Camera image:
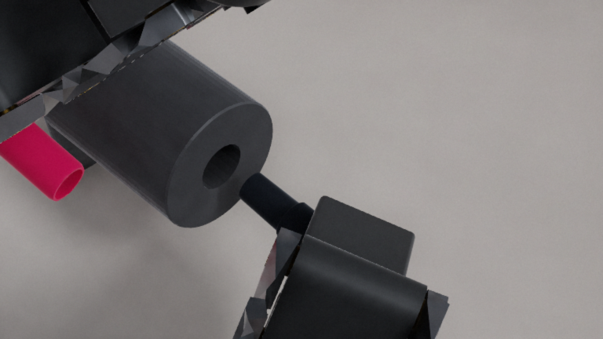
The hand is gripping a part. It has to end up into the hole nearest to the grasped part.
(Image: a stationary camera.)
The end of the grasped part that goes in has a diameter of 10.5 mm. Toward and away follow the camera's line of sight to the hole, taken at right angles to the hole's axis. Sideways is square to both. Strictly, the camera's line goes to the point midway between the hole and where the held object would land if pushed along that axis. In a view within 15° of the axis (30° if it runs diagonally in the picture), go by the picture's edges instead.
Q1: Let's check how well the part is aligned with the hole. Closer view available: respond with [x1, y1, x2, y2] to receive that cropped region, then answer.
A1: [170, 130, 320, 280]
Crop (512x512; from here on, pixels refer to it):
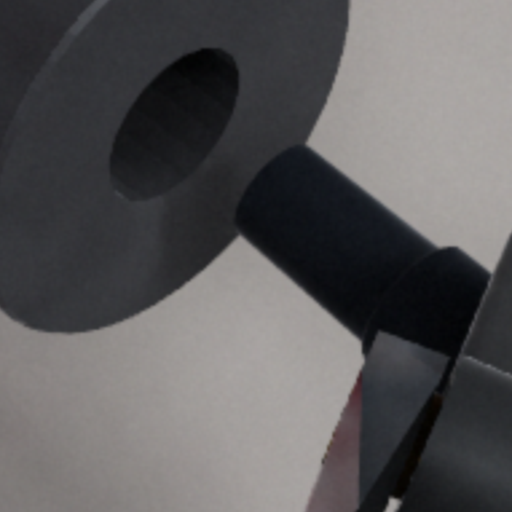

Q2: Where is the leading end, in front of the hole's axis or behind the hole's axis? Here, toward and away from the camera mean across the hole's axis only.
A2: behind

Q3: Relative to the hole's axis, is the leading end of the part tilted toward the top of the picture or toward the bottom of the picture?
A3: up

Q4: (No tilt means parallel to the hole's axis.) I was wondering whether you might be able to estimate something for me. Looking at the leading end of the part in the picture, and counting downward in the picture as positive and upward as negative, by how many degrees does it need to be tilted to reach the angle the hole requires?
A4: +2.6°

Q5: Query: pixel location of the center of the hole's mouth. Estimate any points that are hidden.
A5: [174, 124]

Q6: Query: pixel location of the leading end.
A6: [274, 190]

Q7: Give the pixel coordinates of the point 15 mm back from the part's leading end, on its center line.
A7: [424, 315]

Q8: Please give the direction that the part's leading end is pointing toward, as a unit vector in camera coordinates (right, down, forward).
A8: [-0.71, -0.57, 0.41]

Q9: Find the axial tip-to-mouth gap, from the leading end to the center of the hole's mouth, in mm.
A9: 8.1 mm

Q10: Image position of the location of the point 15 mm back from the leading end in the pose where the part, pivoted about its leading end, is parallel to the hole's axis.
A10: [426, 303]

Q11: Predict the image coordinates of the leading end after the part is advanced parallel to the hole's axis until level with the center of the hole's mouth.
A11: [195, 130]
